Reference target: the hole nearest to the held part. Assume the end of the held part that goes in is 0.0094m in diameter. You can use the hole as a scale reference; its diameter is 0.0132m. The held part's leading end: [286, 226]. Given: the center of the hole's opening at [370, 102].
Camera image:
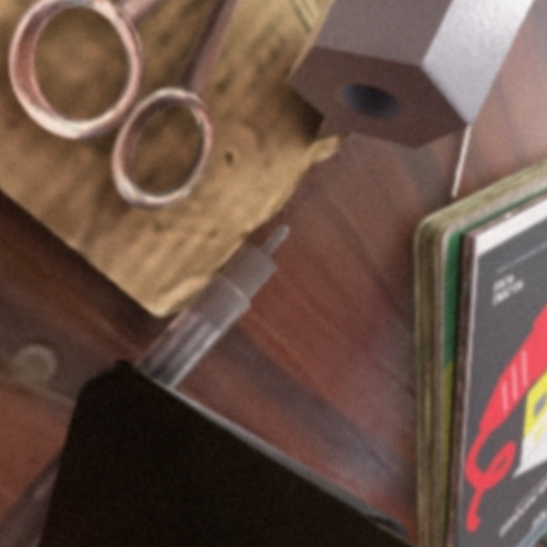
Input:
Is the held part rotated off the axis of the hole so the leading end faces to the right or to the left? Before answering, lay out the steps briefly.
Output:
Leading end at [286, 226]
50 mm back along its center line: [120, 415]
If it were straight, that would be at [176, 450]
The difference has a component of 64.5 px to the left
At about 5.09 px/mm, that's 64.5 / 5.09 = 12.7 mm
Its rear end leans asin(12.7 / 50) = 15° that way, so its leading end points to the right
=> right
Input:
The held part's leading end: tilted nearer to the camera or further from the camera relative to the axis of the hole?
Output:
further
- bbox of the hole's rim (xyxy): [339, 83, 402, 119]
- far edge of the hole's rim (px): [363, 114]
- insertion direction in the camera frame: [0.45, -0.89, 0.03]
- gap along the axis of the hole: 30.4 mm
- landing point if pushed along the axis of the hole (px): [351, 94]
